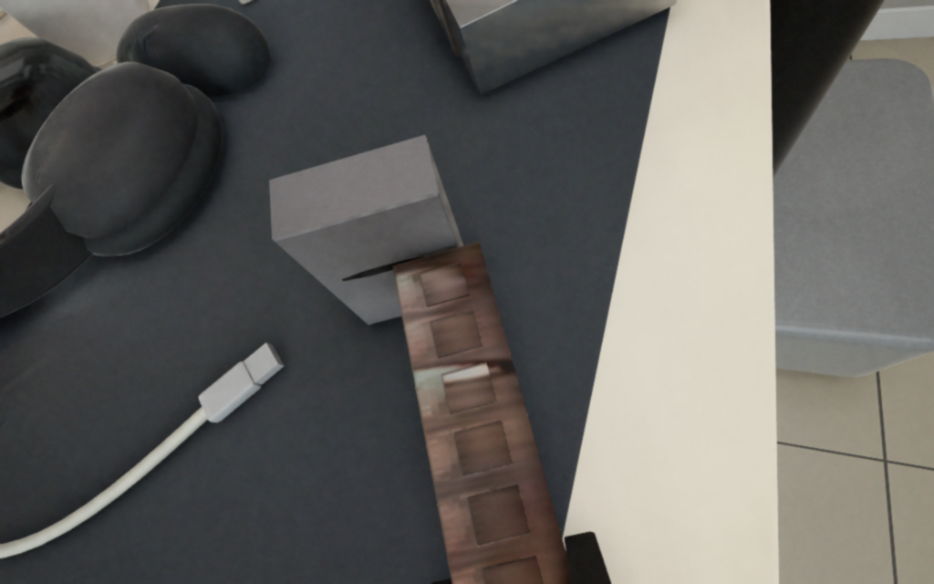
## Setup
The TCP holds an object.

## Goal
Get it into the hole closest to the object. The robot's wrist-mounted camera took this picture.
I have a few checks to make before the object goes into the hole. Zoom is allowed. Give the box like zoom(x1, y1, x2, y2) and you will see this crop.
zoom(200, 64, 720, 584)
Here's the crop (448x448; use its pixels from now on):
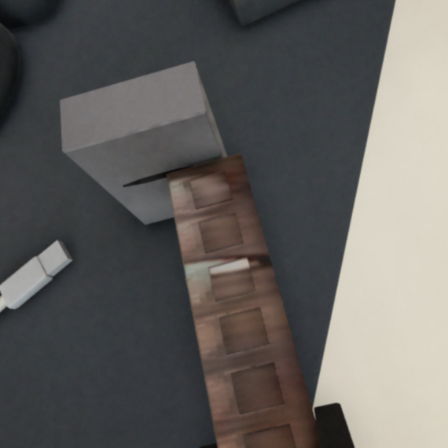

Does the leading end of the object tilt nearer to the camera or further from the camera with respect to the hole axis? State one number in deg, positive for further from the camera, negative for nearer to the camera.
-1

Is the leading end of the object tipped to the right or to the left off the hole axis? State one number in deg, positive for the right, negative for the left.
-1

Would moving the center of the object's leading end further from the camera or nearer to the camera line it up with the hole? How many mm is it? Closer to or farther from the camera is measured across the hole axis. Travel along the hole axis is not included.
6.4 mm further

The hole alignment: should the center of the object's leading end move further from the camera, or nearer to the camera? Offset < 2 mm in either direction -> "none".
further
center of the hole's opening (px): (159, 176)
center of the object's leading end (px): (203, 164)
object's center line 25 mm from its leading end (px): (218, 228)
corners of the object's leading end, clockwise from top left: (165, 173), (240, 152), (241, 154), (167, 175)
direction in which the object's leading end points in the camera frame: [-0.23, -0.89, 0.39]
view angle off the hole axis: 61°
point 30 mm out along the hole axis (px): (172, 252)
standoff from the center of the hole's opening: 1.7 mm
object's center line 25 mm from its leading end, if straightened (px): (217, 228)
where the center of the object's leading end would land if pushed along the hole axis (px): (202, 159)
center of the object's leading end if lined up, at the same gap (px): (160, 180)
